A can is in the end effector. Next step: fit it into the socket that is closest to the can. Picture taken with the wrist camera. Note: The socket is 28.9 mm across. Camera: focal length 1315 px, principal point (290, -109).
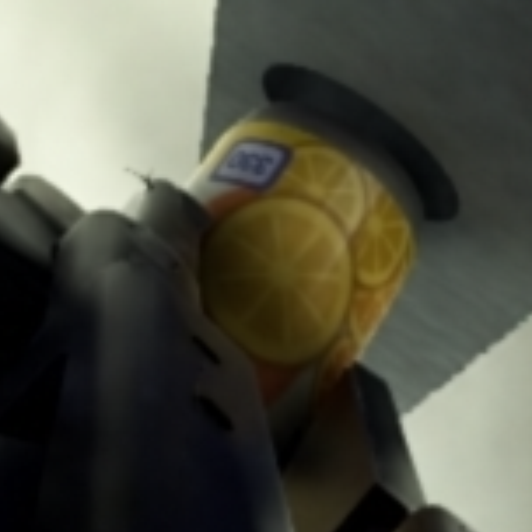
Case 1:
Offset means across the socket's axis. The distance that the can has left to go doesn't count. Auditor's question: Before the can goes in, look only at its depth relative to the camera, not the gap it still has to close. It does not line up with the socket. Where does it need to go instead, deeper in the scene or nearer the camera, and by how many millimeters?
Nearer the camera, 7 mm

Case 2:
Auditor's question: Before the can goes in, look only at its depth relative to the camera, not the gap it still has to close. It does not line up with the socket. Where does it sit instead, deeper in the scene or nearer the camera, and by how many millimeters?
Deeper in the scene, 7 mm

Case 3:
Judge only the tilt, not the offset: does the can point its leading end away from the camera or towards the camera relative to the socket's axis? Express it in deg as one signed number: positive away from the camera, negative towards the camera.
14

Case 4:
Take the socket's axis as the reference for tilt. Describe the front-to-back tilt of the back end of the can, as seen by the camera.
Leaning toward the camera

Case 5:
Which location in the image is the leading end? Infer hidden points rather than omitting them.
(331, 179)

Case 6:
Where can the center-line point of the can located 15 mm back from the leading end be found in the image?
(269, 270)

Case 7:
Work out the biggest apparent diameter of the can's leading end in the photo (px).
214

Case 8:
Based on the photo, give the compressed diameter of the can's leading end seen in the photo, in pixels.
113

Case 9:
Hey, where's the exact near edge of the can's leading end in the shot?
(365, 129)

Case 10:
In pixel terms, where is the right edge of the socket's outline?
(455, 218)

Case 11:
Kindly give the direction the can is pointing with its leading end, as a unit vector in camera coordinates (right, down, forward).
[0.50, -0.57, 0.65]

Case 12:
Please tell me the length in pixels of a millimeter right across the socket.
8.3

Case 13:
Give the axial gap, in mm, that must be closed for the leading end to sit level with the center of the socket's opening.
3 mm

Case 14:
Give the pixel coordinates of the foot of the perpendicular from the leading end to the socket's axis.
(341, 166)

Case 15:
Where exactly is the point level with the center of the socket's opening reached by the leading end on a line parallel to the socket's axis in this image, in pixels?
(346, 157)
